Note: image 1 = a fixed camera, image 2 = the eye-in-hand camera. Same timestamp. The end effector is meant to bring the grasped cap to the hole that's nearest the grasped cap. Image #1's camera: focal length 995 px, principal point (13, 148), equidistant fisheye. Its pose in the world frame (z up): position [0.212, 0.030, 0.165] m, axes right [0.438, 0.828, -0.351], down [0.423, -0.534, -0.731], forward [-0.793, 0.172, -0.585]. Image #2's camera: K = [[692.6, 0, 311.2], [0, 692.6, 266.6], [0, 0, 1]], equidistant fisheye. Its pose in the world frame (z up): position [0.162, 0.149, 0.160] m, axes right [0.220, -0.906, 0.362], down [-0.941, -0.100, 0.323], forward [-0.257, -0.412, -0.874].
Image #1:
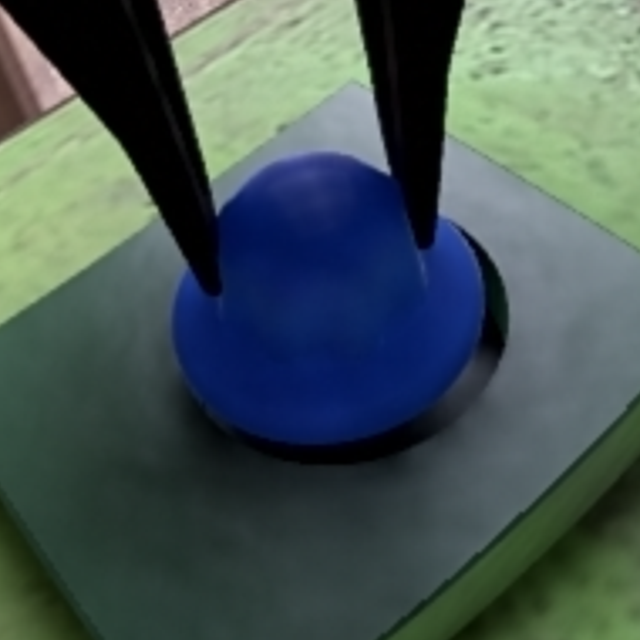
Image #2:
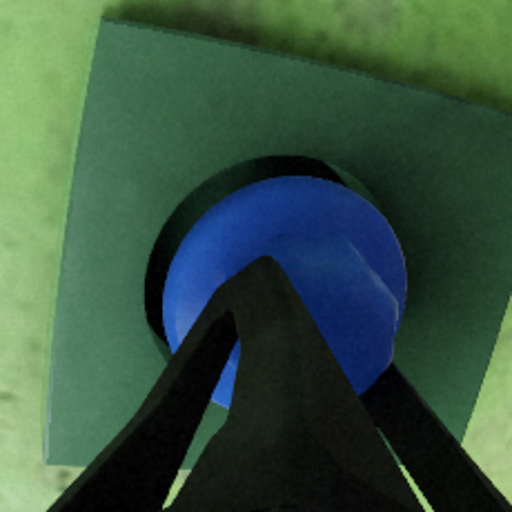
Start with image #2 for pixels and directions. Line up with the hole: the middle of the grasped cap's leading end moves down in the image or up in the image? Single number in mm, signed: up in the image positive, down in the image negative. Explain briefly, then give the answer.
Leading end at (288, 300), hole at (277, 287)
Gap along the axis ≈ 3.3 mm
Pushed straight in, it lands at (283, 295)
Its miss has a component of 8.6 px down in the image
Scale that way ≈ 4.11 px/mm
Offset = 8.6 / 4.11 = 2.1 mm
Answer: 2.1
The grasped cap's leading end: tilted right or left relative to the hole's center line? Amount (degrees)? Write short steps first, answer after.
Leading end at (288, 300)
20 mm back along its center line: (320, 336)
If it were straight, that would be at (321, 337)
The difference has a component of 1.4 px left
At about 4.79 px/mm, that's 1.4 / 4.79 = 0.3 mm
Its rear end leans asin(0.3 / 20) = 1° that way, so its leading end points right
Answer: 1° right
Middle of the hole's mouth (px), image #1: (343, 319)
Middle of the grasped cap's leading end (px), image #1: (327, 309)
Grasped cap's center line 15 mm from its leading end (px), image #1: (317, 252)
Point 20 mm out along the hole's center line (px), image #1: (328, 244)
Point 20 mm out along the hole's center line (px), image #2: (309, 322)
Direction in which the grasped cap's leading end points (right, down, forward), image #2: [-0.35, -0.31, 0.88]
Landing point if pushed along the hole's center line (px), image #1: (329, 320)
